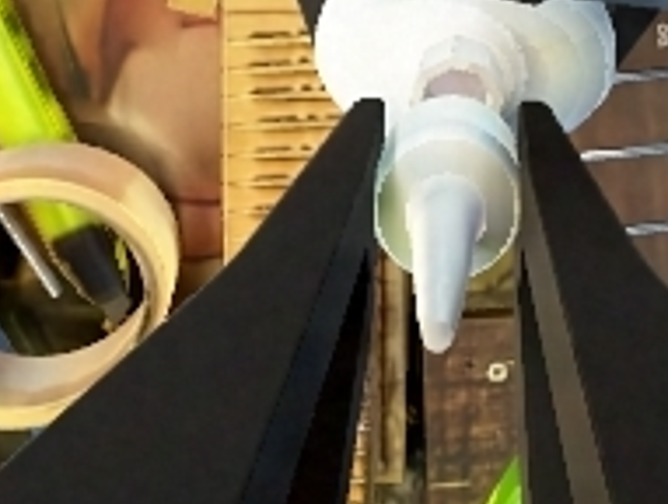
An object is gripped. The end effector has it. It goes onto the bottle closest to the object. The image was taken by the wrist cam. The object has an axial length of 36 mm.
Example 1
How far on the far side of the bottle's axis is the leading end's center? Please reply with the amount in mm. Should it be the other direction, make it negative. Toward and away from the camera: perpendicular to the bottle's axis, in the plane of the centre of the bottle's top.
+2.2
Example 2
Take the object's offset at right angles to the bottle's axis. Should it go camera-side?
Yes.
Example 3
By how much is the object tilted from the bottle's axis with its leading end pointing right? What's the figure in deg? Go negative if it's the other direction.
-1
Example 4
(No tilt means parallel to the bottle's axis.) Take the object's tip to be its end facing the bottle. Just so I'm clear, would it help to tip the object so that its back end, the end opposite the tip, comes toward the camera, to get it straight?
No
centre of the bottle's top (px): (456,102)
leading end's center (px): (449,167)
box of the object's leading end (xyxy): [379, 95, 519, 239]
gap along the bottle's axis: 12.5 mm
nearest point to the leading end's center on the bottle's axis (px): (451,149)
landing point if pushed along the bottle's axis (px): (454,118)
